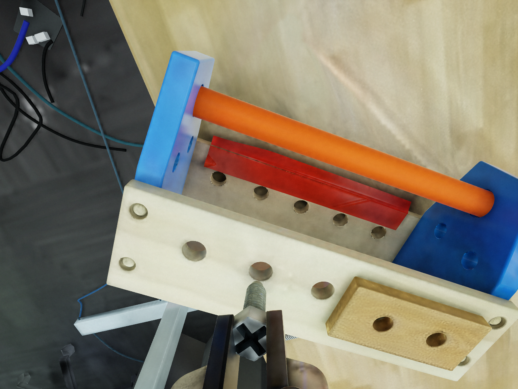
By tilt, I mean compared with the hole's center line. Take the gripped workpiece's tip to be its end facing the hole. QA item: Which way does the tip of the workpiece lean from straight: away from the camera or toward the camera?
The tip leans 17° away from the camera.

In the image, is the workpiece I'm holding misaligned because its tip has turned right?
Yes

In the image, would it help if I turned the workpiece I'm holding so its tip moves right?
No

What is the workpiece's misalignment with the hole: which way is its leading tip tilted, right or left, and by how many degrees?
Right, 2 degrees

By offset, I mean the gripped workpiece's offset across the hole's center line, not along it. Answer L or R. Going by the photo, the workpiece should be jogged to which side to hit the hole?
R

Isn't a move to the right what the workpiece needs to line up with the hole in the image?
Yes

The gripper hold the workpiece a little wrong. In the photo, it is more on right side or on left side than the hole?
Left side

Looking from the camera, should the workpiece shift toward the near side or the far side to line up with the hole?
Near side

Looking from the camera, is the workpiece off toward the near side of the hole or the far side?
Far side
